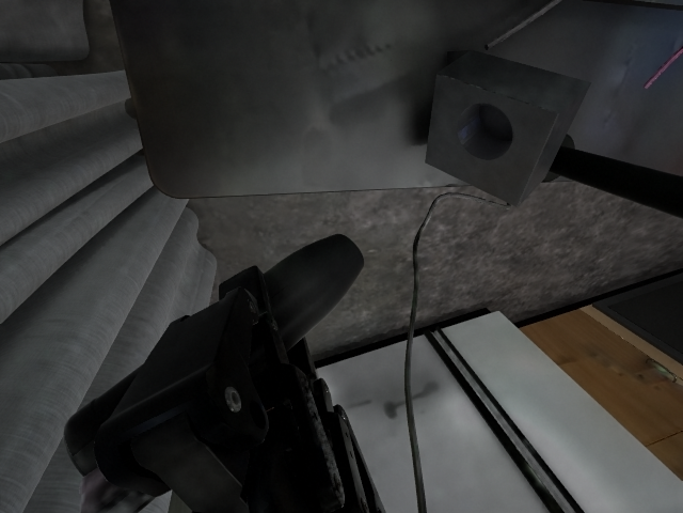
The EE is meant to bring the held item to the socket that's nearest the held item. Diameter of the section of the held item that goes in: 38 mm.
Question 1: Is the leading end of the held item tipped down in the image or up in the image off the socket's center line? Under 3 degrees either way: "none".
none
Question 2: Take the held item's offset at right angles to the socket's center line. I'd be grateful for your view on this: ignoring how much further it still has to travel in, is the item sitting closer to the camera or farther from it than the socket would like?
farther
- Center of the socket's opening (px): (483, 132)
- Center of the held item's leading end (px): (350, 250)
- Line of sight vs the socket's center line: 39 degrees
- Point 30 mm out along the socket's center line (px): (459, 153)
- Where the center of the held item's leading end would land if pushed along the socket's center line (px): (477, 141)
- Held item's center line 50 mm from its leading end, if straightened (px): (284, 306)
